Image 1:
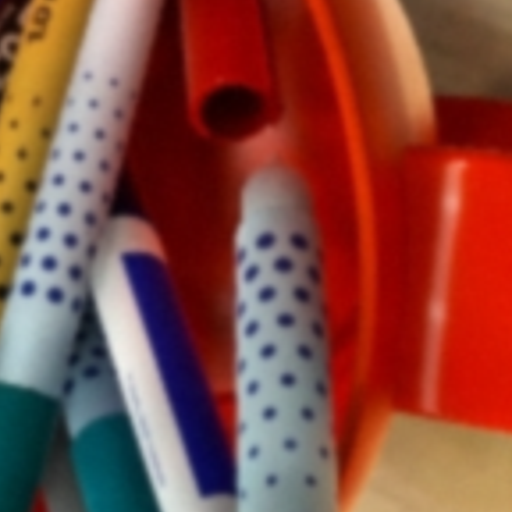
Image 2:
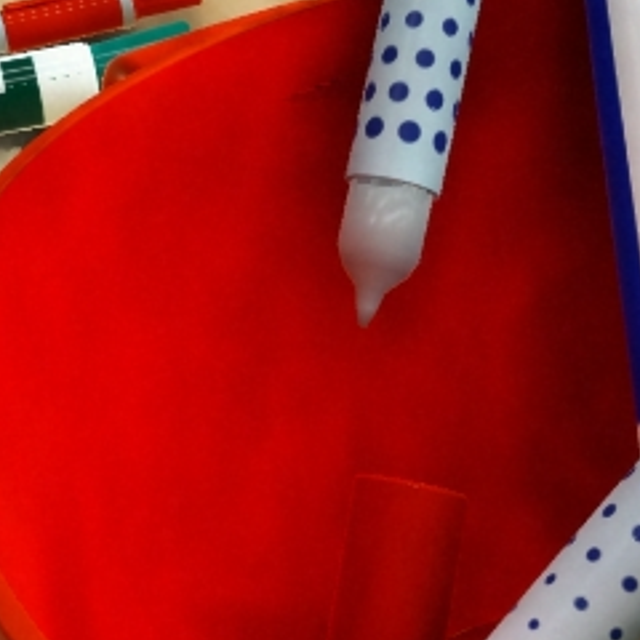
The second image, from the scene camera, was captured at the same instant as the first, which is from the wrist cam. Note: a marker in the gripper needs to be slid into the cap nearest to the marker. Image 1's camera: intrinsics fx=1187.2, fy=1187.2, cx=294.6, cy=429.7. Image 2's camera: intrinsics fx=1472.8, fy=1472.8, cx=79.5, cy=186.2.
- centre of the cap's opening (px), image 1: (234, 112)
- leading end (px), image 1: (276, 151)
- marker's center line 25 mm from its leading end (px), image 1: (281, 300)
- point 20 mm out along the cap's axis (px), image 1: (246, 216)
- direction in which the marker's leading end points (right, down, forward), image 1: [-0.03, -0.81, 0.59]
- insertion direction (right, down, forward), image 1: [-0.11, -0.81, 0.58]
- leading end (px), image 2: (362, 326)
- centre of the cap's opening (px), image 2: (410, 485)
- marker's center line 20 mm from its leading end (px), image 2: (401, 143)
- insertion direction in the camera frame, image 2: [-0.21, 0.95, -0.23]
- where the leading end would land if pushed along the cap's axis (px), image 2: (337, 470)
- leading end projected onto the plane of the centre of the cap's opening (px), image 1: (264, 74)
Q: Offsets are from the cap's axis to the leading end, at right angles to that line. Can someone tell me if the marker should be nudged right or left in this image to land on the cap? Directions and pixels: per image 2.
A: It should be nudged right.
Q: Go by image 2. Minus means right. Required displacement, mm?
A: -7.4 mm
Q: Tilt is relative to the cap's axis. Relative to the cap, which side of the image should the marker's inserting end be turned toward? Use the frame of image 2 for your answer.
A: Right
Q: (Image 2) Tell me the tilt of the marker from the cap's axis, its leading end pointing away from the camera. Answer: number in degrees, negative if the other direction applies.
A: 4
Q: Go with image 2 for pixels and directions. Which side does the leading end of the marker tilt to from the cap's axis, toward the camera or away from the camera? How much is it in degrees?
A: away, 4°
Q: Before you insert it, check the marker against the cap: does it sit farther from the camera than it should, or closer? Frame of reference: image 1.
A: Closer
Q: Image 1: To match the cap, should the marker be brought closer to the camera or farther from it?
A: Farther
